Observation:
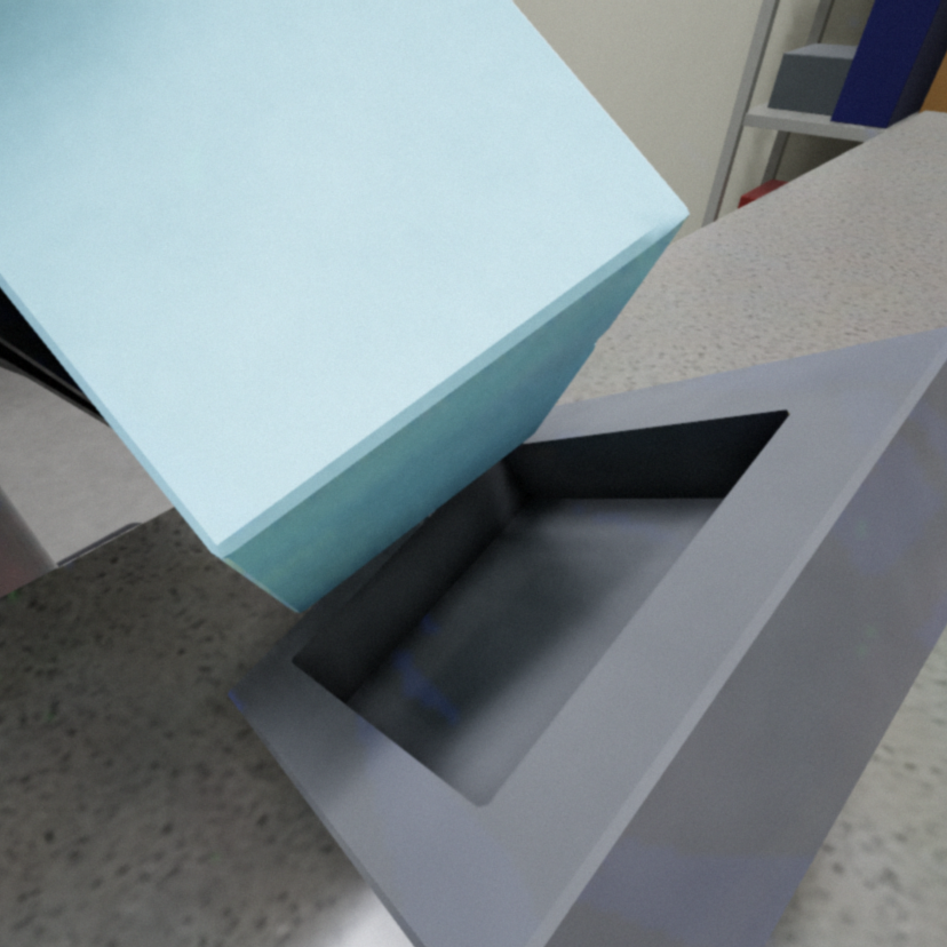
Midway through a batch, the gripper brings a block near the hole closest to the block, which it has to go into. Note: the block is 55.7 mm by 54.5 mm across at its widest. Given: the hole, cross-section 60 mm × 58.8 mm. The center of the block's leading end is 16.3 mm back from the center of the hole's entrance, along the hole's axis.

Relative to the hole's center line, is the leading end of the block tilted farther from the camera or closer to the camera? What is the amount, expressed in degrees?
closer, 27.3°
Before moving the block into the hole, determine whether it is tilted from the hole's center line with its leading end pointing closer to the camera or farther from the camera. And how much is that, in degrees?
closer, 27.3°
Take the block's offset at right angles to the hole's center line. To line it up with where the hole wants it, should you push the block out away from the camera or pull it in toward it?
Push out
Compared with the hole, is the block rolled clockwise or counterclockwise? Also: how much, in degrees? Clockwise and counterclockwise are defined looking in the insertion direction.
clockwise, 8.6°
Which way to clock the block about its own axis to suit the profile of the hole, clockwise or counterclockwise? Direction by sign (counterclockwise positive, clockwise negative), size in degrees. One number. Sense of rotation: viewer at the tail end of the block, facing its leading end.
8.6
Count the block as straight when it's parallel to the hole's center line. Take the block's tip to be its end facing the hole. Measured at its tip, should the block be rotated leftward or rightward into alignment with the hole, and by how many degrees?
Leftward, 2.9°
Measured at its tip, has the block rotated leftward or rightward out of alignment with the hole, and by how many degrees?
Rightward, 2.9°
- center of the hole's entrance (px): (492, 559)
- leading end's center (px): (440, 471)
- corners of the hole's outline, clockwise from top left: (497, 447), (794, 408), (482, 811), (289, 661)
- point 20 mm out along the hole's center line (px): (412, 451)
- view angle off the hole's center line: 63.1°
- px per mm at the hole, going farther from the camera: 3.1
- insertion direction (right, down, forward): [0.57, 0.70, 0.43]
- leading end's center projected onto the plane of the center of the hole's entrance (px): (505, 559)
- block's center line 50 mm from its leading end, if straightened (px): (145, 65)
